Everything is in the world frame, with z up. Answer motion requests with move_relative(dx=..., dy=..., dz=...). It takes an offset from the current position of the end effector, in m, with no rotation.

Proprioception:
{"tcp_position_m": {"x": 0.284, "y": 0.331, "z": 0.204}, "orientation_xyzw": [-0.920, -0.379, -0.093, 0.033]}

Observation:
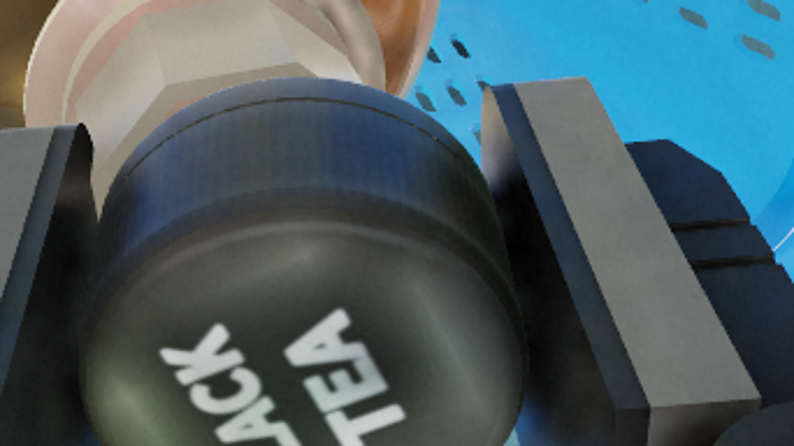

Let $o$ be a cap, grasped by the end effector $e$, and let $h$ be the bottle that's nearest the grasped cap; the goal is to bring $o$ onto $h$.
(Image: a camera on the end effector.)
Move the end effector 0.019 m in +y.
move_relative(dx=0.000, dy=0.019, dz=0.000)

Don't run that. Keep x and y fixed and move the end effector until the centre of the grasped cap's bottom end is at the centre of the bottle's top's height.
move_relative(dx=0.000, dy=0.000, dz=-0.004)

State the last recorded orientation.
[-0.920, -0.379, -0.093, 0.033]
